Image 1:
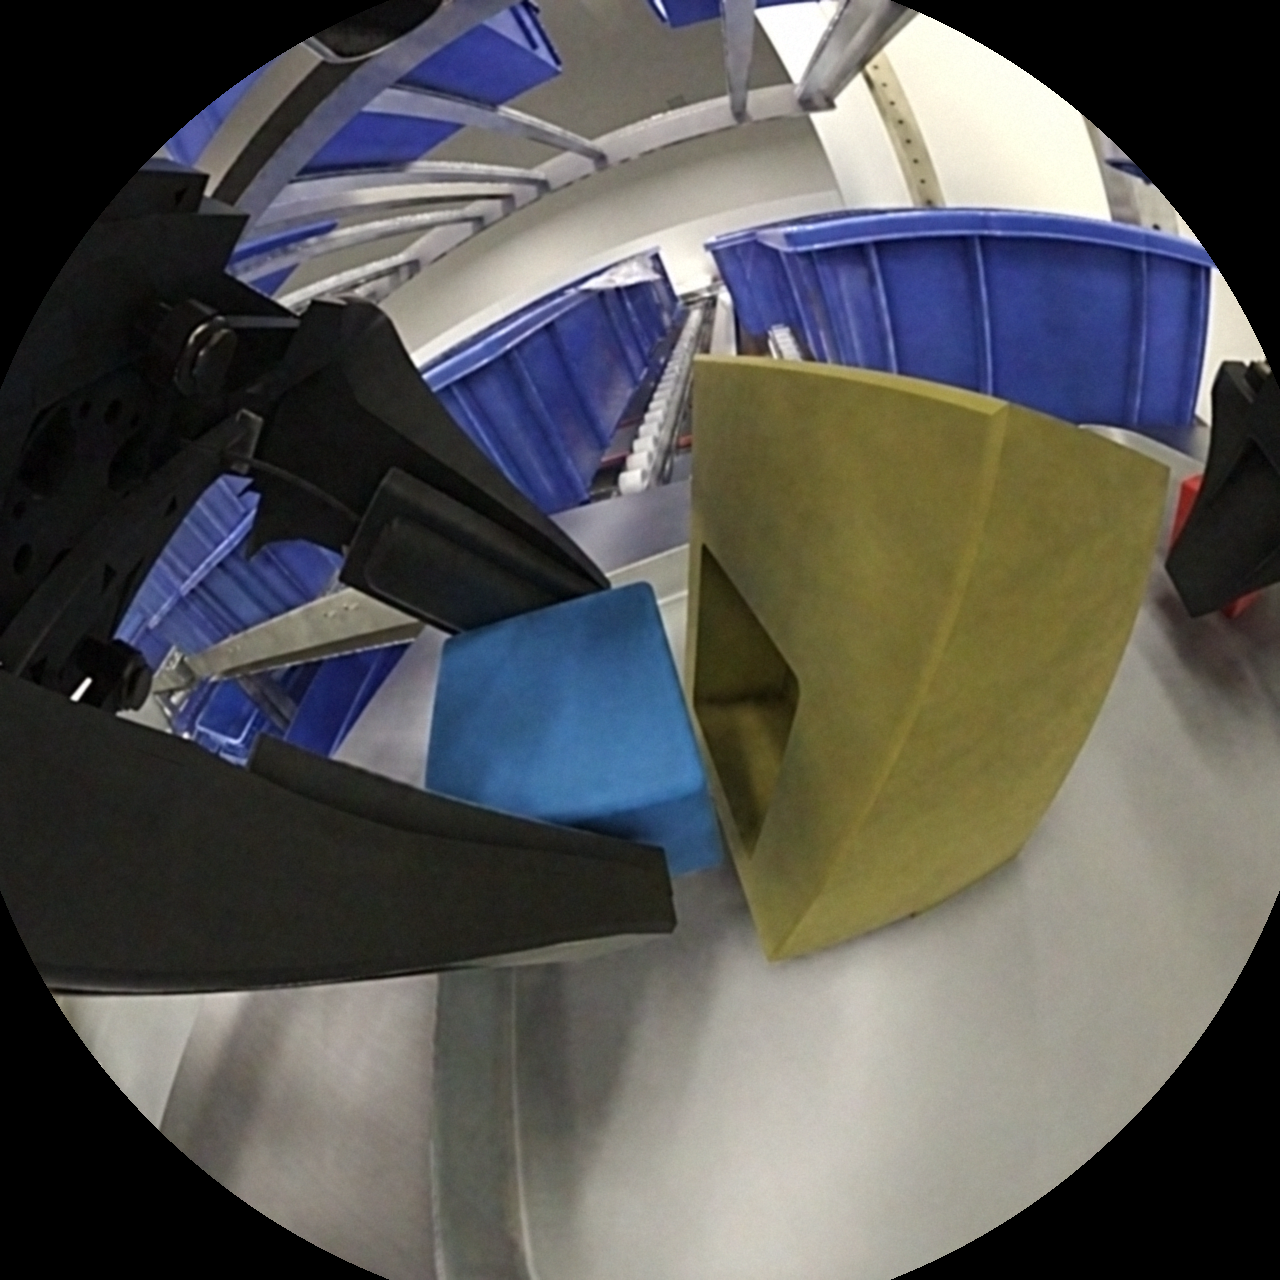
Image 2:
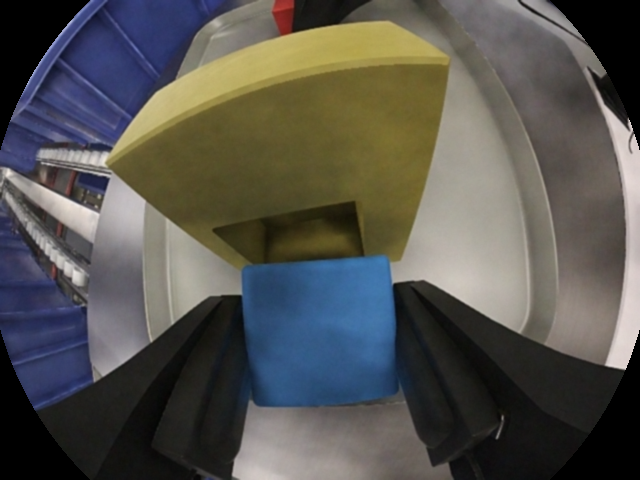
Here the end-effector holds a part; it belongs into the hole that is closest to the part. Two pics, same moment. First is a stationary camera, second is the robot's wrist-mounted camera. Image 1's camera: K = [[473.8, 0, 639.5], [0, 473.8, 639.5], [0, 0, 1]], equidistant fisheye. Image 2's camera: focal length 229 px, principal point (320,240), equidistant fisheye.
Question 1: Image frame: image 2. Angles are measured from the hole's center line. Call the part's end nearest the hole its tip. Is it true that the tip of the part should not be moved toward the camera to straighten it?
Yes
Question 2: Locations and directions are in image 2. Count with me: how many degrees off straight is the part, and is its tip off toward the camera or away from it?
13 degrees, toward the camera.
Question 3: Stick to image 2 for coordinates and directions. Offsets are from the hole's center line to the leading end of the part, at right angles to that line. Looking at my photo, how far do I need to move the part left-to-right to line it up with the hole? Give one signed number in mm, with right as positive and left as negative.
-5 mm
